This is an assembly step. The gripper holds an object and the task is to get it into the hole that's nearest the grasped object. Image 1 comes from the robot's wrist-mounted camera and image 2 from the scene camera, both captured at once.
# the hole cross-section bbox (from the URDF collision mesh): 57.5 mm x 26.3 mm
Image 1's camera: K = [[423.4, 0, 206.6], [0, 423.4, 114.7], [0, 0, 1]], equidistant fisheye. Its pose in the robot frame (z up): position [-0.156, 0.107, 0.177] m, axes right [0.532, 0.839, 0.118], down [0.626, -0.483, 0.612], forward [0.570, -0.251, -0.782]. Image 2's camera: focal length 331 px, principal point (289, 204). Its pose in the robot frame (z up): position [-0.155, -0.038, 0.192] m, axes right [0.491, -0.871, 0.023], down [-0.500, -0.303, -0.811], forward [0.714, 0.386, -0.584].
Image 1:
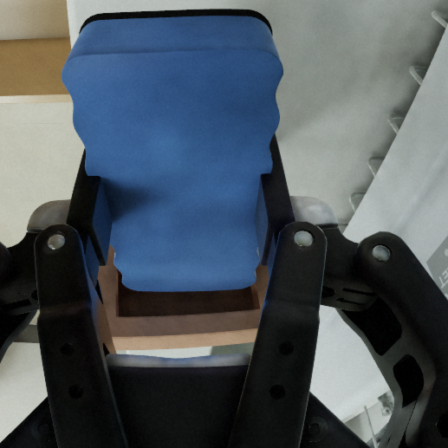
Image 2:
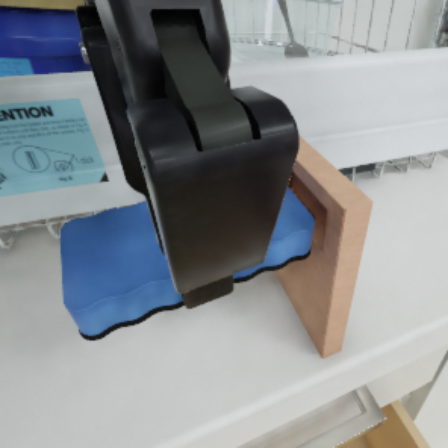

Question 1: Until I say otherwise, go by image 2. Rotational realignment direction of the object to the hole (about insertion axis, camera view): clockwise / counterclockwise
counterclockwise
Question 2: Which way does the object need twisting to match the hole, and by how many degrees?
Counterclockwise, 4.7°
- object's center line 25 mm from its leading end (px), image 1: (187, 234)
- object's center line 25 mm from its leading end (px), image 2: (250, 222)
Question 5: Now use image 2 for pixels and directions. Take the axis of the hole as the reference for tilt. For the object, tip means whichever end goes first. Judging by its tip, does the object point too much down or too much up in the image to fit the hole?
up
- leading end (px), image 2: (292, 208)
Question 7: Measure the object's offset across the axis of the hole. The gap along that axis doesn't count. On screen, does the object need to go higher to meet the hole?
Yes
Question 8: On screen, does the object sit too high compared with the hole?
No
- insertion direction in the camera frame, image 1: [-0.06, 0.79, 0.61]
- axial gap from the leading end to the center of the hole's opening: 2.2 mm
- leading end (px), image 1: (190, 269)
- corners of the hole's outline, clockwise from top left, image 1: (115, 261), (250, 255), (261, 308), (115, 317)
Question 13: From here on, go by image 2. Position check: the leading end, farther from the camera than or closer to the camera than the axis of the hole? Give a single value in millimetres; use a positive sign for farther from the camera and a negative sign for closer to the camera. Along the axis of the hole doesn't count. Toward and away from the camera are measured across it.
5.9
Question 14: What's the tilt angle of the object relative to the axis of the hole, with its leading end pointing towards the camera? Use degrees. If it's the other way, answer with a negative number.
-3.4
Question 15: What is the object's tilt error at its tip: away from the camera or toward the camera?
The tip is off by 3.4° away from the camera.
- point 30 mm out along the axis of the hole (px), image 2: (244, 213)
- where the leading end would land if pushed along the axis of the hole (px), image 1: (190, 272)
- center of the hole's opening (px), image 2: (298, 199)
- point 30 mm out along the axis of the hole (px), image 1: (188, 245)
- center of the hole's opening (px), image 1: (186, 286)
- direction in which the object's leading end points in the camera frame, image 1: [0.01, 0.79, 0.61]
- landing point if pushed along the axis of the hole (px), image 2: (296, 207)
